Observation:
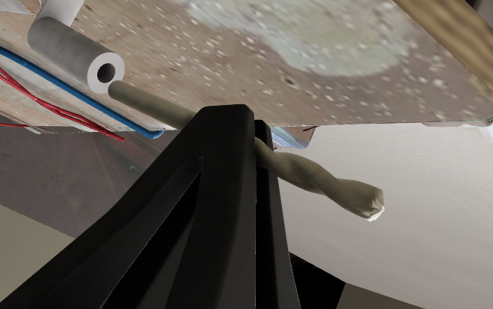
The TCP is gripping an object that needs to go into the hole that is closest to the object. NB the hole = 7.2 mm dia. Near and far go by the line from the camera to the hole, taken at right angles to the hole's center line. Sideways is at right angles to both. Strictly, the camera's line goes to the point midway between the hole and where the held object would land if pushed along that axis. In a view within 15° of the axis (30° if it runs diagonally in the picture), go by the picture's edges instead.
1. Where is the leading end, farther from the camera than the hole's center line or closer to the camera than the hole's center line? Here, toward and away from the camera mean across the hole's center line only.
closer
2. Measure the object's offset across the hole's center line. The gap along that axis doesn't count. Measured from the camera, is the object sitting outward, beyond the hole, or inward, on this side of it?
Inward
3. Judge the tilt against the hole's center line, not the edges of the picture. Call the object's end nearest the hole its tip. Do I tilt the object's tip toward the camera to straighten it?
Yes.
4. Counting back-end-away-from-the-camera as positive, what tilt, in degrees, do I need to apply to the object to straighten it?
10 degrees
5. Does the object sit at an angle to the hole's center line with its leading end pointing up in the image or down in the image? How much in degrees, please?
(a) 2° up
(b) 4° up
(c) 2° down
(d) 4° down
d
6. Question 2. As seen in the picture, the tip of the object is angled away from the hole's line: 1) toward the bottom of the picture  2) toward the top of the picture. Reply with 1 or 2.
1
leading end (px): (116, 89)
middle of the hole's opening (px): (106, 73)
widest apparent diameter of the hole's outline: 21 px
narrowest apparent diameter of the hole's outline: 17 px
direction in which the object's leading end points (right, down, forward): [-0.59, -0.26, 0.77]
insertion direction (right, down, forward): [-0.65, -0.39, 0.65]
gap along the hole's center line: 19 mm
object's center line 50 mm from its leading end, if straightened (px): (226, 159)
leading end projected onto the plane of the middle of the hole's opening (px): (84, 69)
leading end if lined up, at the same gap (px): (138, 93)
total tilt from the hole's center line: 11°
